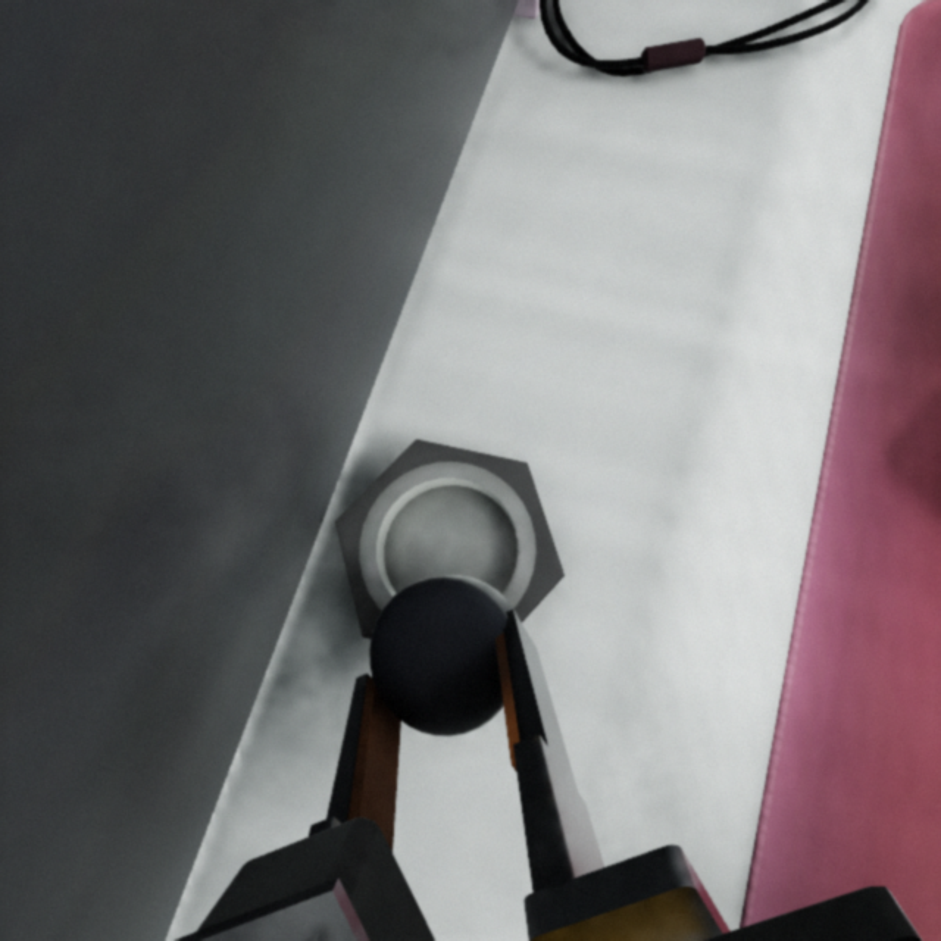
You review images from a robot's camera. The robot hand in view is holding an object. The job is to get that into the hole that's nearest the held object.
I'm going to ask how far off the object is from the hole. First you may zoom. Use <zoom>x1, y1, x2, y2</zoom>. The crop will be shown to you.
<zoom>100, 390, 640, 930</zoom>
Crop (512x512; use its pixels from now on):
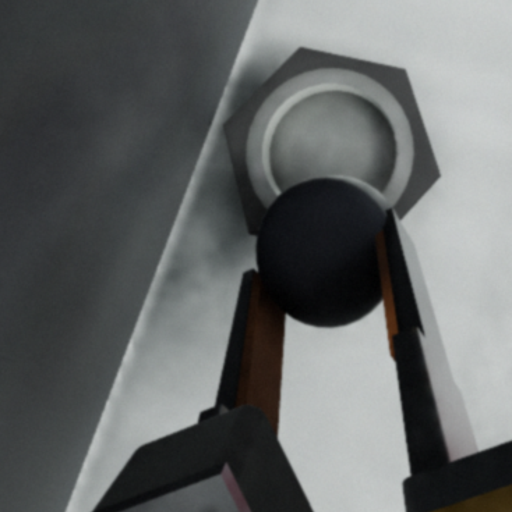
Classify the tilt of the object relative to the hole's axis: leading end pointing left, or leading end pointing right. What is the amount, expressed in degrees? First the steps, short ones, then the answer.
Leading end at x=338, y=243
20 mm back along its center line: x=319, y=253
If it were straight, that would be at x=330, y=247
The difference has a component of 10.8 px left
At about 3.41 px/mm, that's 10.8 / 3.41 = 3.2 mm
Its tail end leans asin(3.2 / 20) = 9° that way, so its leading end points right
=> right, 9°
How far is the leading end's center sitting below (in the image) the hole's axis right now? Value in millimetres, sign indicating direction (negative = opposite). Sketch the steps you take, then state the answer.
Leading end at x=338, y=243, hole at x=328, y=149
Gap along the axis ≈ 17.4 mm
Pushed straight in, it lands at x=343, y=241
Its miss has a component of 92.1 px toward the bottom of the picture
Scale that way ≈ 2.82 px/mm
Offset = 92.1 / 2.82 = 32.7 mm
=> 32.7
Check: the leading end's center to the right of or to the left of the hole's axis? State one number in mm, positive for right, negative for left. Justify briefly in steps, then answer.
Leading end at x=338, y=243, hole at x=328, y=149
Gap along the axis ≈ 17.4 mm
Pushed straight in, it lands at x=343, y=241
Its miss has a component of 14.9 px right
Scale that way ≈ 2.76 px/mm
Offset = 14.9 / 2.76 = 5.4 mm
=> 5.4
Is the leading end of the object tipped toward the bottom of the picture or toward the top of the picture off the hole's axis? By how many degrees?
up, 6°
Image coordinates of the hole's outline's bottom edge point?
x=328, y=219
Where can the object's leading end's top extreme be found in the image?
x=336, y=175
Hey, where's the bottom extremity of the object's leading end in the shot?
x=339, y=314
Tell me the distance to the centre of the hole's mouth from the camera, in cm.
21.4 cm
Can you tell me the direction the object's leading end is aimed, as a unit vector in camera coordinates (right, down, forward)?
[0.24, 0.13, 0.96]
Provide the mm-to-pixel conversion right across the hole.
2.7
